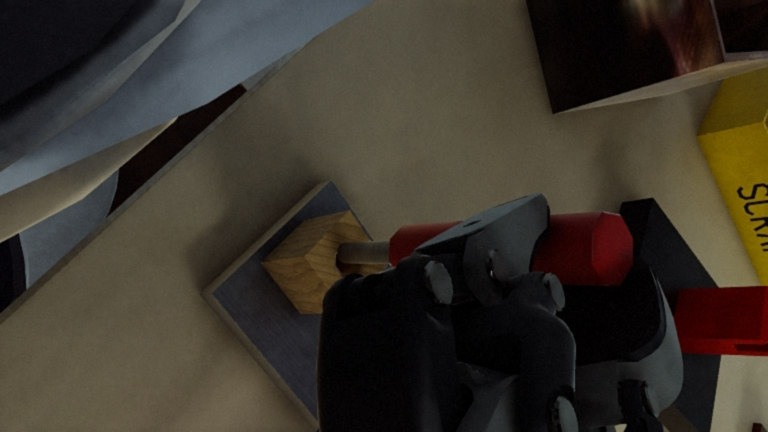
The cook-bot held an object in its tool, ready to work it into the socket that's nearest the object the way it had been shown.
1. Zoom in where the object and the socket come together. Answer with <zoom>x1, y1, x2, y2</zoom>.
<zoom>290, 200, 400, 310</zoom>
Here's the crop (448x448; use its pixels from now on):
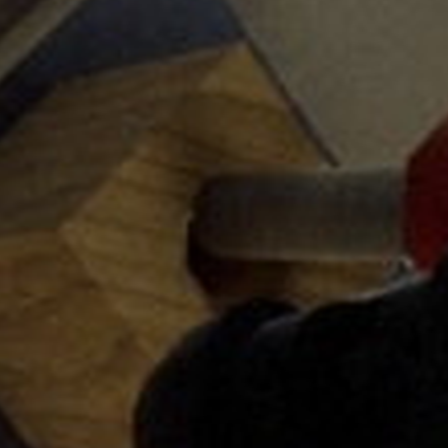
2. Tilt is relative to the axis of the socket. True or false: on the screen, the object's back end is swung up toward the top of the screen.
False
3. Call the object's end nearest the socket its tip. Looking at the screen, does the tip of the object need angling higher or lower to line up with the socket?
Lower
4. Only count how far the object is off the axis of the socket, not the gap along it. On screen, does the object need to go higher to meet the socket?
No
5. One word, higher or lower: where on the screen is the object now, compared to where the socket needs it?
higher
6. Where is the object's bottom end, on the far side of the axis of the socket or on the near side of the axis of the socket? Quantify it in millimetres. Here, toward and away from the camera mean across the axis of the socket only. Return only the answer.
Near side, 1.8 mm
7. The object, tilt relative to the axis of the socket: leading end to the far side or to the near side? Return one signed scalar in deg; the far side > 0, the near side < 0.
4
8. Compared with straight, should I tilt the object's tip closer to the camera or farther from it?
Closer to the camera.
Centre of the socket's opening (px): (237, 247)
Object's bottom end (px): (225, 214)
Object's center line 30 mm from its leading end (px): (409, 212)
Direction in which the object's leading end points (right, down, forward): [-0.60, 0.06, 0.80]
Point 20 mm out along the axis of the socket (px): (366, 231)
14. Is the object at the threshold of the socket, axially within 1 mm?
Yes
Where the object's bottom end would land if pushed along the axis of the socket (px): (219, 215)
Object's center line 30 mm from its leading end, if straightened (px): (424, 186)
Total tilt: 6 degrees
